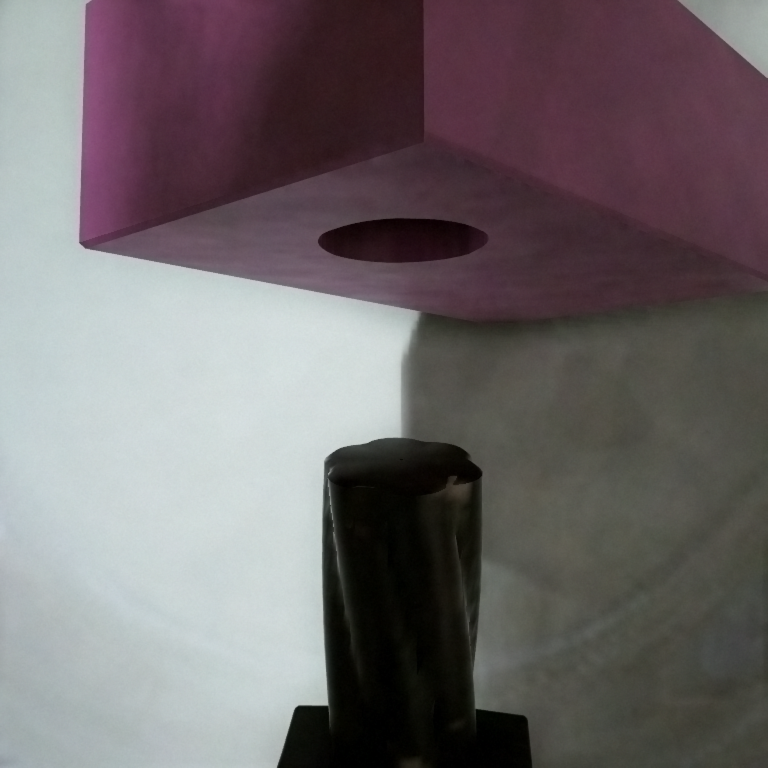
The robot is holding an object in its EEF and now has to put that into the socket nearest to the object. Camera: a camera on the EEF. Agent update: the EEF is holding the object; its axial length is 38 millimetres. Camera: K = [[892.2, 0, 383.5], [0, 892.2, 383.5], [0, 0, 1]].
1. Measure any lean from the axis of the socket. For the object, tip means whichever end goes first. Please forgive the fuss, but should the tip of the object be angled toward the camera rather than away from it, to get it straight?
No
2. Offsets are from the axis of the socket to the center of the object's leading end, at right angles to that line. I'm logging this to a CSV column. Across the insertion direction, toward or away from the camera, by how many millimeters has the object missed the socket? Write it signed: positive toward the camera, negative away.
2.2
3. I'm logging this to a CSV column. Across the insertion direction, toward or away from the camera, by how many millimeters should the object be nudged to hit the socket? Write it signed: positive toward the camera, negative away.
-2.2
